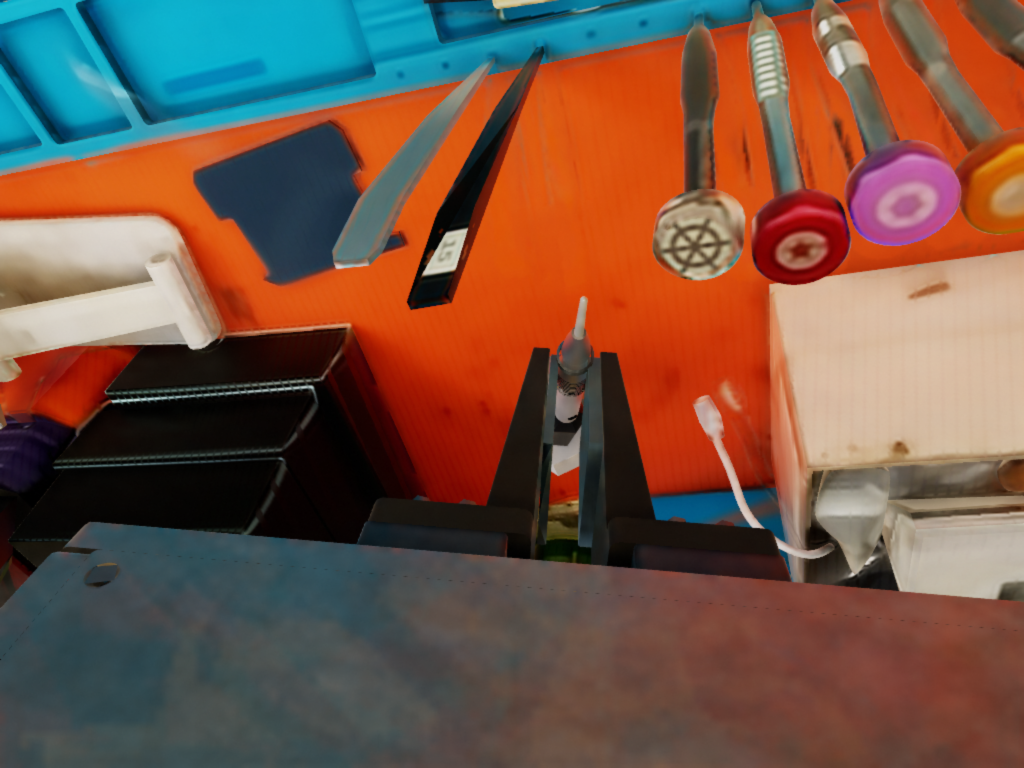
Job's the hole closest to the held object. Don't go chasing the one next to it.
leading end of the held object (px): (566, 414)
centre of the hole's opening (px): (556, 423)
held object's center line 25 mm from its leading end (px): (568, 401)
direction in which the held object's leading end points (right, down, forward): [0.05, 0.21, 0.98]
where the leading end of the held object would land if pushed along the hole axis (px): (566, 416)

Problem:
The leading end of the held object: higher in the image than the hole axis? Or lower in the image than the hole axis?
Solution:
higher

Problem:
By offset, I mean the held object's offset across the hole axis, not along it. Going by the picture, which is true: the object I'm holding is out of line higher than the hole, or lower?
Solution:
higher

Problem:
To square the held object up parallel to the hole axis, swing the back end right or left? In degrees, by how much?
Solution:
left, 5°

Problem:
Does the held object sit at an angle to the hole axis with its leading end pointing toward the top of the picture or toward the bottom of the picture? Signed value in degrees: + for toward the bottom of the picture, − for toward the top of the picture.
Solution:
-4

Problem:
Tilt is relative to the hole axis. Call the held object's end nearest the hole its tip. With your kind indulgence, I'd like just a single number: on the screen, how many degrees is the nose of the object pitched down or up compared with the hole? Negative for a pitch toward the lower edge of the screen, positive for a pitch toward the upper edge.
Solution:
+4°

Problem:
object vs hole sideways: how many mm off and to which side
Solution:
3.7 mm, right

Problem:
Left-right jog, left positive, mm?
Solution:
3.7 mm
